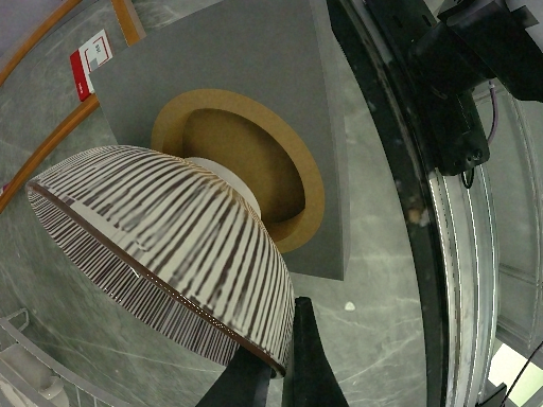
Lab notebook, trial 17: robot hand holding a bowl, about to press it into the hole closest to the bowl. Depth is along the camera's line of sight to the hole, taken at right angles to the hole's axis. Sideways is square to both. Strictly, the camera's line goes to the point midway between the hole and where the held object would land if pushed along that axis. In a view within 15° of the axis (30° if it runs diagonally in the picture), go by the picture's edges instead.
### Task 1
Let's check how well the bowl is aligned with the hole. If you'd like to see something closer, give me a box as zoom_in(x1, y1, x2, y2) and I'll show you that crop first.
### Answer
zoom_in(70, 50, 400, 380)
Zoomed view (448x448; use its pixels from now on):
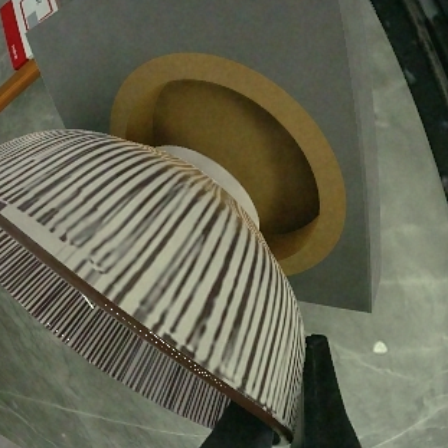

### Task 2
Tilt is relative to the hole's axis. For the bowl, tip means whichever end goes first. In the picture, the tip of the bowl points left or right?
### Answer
left

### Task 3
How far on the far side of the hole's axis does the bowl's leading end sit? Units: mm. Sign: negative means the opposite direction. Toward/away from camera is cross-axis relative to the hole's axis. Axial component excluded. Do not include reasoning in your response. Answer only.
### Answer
7.6

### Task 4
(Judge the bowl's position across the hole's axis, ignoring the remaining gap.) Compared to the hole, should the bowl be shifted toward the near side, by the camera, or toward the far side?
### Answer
Toward the near side, 7.6 mm.
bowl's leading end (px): (195, 204)
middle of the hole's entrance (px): (211, 185)
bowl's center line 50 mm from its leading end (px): (109, 321)
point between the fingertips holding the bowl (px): (289, 365)
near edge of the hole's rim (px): (272, 115)
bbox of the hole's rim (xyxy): [125, 79, 319, 263]
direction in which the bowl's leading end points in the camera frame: [0.37, -0.66, 0.66]
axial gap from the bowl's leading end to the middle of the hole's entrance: 4.9 mm
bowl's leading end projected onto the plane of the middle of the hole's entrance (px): (202, 195)
